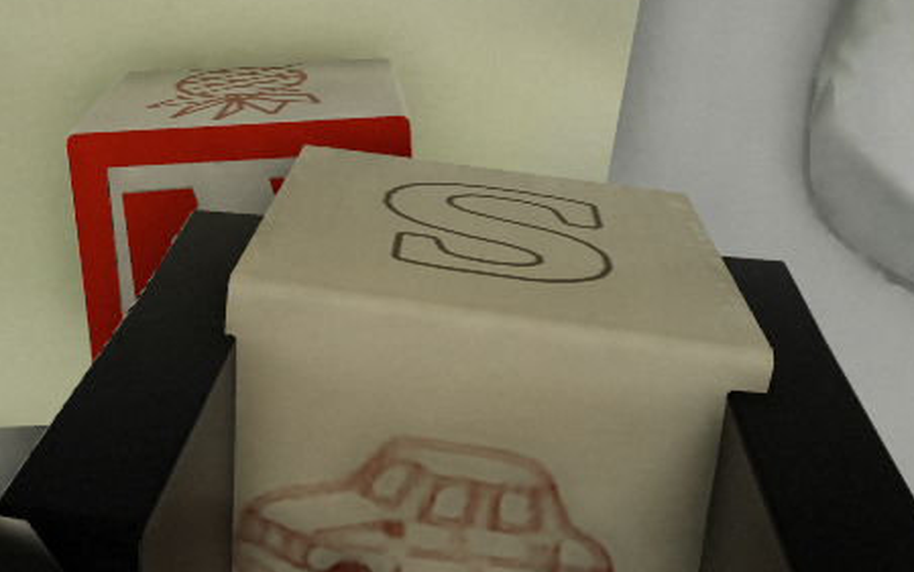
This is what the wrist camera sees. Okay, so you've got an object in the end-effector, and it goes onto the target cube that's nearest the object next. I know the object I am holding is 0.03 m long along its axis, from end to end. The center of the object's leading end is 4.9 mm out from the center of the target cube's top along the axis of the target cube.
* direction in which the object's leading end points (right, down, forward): [0.13, -0.33, 0.94]
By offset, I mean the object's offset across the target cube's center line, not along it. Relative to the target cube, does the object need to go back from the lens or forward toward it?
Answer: Forward toward the lens, 2.8 mm.
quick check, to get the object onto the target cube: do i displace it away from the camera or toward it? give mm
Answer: toward the camera, 2.8 mm
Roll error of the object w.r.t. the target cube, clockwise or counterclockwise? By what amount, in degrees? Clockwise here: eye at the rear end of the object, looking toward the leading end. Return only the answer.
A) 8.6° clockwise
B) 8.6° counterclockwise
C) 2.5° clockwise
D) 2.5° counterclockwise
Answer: A
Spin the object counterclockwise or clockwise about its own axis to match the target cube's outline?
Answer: counterclockwise
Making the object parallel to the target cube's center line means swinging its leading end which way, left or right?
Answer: left
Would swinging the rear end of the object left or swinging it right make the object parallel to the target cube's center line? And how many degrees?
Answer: 7.4° right
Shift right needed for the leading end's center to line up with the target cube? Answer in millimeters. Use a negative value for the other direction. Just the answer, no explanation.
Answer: -18.5
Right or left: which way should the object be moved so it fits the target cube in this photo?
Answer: left
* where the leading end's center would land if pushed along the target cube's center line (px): [461, 305]
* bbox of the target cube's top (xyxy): [59, 114, 422, 445]
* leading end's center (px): [467, 329]
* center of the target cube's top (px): [249, 288]
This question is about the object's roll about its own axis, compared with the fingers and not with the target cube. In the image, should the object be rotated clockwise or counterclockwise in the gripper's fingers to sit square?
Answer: counterclockwise
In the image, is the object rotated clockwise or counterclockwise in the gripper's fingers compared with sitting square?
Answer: clockwise
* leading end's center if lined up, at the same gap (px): [245, 310]
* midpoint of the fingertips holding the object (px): [468, 356]
